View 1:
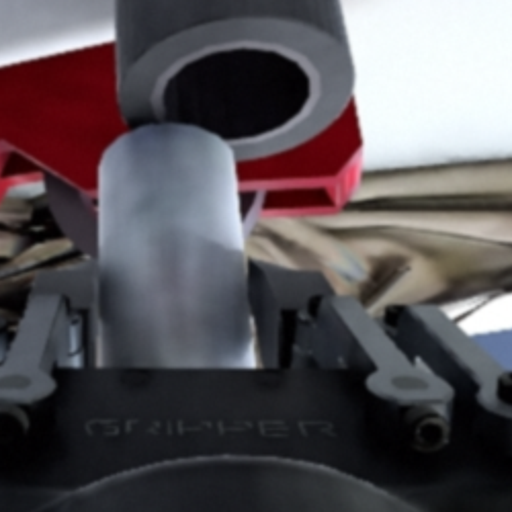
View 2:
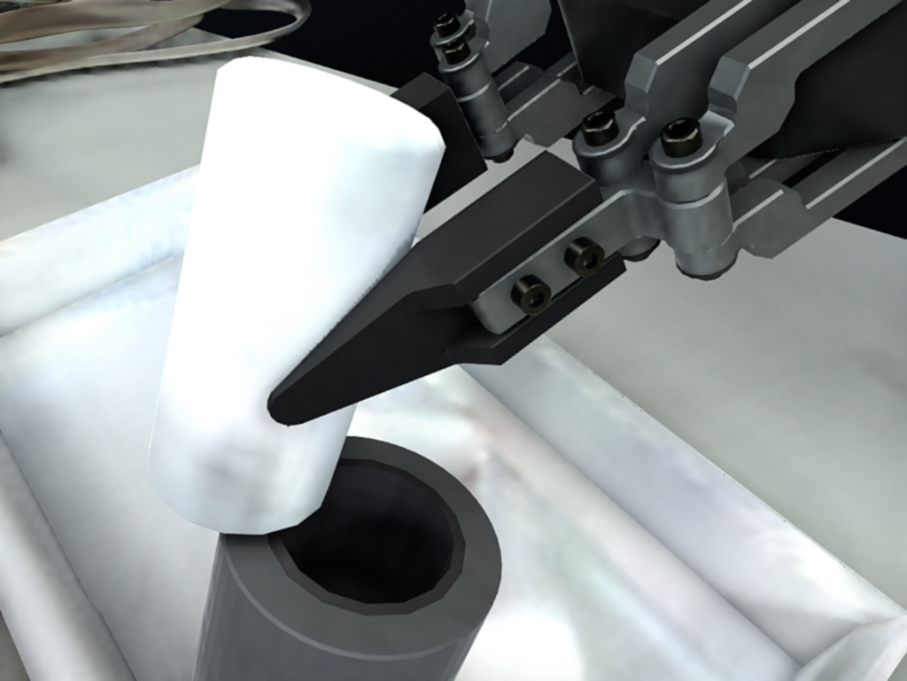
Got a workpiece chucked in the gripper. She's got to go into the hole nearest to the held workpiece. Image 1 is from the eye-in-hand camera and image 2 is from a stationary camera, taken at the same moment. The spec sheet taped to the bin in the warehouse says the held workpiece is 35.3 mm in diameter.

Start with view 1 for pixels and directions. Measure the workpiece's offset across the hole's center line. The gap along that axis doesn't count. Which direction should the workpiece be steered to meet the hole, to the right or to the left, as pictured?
It should be steered to the right.
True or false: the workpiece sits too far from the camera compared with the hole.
True
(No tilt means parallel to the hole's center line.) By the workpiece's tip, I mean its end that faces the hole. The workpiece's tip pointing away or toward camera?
away
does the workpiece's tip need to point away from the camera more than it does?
no
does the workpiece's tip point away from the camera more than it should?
yes
